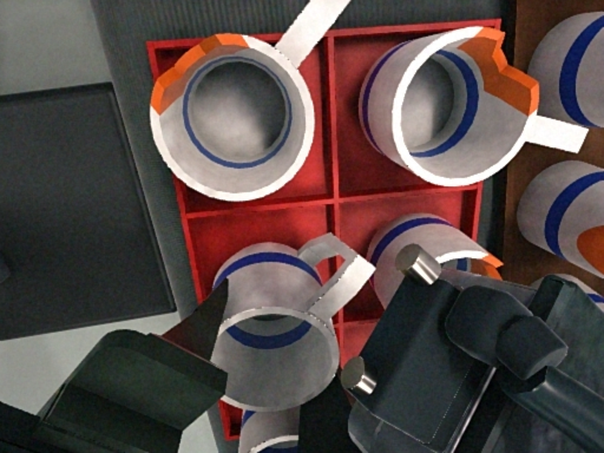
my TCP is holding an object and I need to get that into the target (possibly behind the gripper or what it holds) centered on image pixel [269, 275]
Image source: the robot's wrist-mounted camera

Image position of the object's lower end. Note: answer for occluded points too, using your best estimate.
[268, 281]
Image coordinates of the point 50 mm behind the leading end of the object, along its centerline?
[270, 349]
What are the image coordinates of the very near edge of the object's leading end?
[265, 241]
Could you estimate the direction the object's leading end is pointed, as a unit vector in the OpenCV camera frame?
[-0.10, -0.43, 0.90]
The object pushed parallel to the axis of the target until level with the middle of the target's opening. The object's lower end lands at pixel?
[267, 276]
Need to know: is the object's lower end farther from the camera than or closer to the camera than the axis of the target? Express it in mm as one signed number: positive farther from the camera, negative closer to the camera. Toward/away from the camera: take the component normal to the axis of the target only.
1
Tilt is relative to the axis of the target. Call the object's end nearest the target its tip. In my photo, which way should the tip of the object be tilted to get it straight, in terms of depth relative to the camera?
Away from the camera
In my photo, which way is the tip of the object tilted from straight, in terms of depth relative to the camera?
Toward the camera
